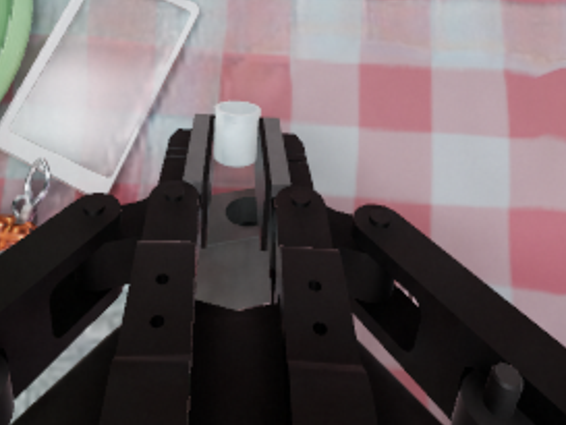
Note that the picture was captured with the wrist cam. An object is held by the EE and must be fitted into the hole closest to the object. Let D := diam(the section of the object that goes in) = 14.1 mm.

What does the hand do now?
Swing the object's rear end 6° left and 8° toward the camera, pivoting on its leading end. Move the object 0.0036 m right and 0.0028 m toward the camera. Then slide it straight in.
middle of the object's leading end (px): (235, 158)
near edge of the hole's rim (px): (249, 226)
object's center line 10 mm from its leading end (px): (236, 129)
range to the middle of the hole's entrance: 18.4 cm
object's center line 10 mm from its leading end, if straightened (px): (233, 131)
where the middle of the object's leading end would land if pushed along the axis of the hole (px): (237, 206)
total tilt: 10°
